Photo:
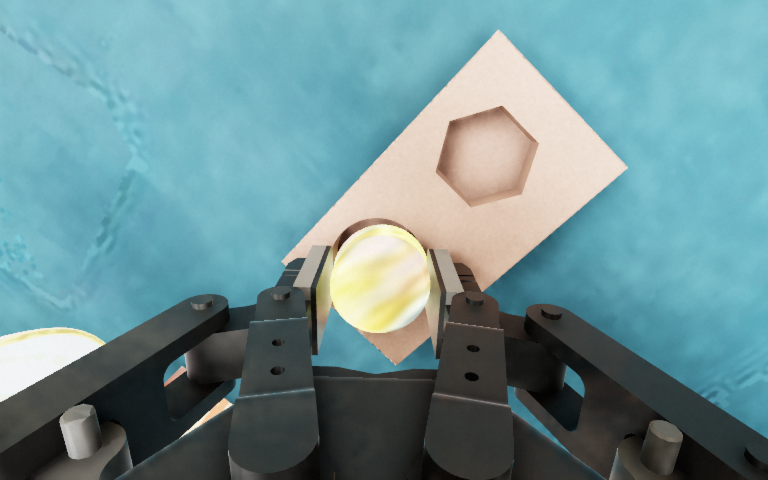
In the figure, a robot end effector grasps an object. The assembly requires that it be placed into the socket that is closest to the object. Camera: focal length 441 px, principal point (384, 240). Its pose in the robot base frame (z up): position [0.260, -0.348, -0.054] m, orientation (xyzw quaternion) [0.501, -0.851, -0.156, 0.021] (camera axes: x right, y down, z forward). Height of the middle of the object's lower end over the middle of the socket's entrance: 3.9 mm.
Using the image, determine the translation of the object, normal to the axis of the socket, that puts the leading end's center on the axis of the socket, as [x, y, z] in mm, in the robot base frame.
[1.7, 1.4, 0.0]
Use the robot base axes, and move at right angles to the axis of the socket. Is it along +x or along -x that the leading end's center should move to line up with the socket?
+x
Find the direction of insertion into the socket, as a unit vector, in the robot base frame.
[0.00, 0.00, -1.00]
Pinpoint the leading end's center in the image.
(380, 270)
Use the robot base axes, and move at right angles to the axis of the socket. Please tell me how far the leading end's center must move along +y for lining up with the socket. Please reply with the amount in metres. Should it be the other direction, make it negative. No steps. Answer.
0.0014
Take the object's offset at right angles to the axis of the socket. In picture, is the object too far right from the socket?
Yes
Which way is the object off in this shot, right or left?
It's off to the right.
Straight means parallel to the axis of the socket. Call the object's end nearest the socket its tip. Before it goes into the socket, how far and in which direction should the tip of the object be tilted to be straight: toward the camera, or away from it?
8.7° toward the camera
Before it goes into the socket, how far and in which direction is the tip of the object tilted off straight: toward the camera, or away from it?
8.7° away from the camera
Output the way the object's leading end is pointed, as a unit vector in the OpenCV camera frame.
[0.01, -0.17, 0.99]
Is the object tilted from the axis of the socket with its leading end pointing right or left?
Left
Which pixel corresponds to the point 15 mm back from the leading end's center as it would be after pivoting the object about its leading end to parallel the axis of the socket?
(374, 285)
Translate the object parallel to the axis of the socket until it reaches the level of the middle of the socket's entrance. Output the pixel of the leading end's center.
(381, 266)
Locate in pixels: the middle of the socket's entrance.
(376, 264)
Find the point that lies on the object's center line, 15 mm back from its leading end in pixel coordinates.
(379, 280)
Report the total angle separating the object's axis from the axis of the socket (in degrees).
9.3
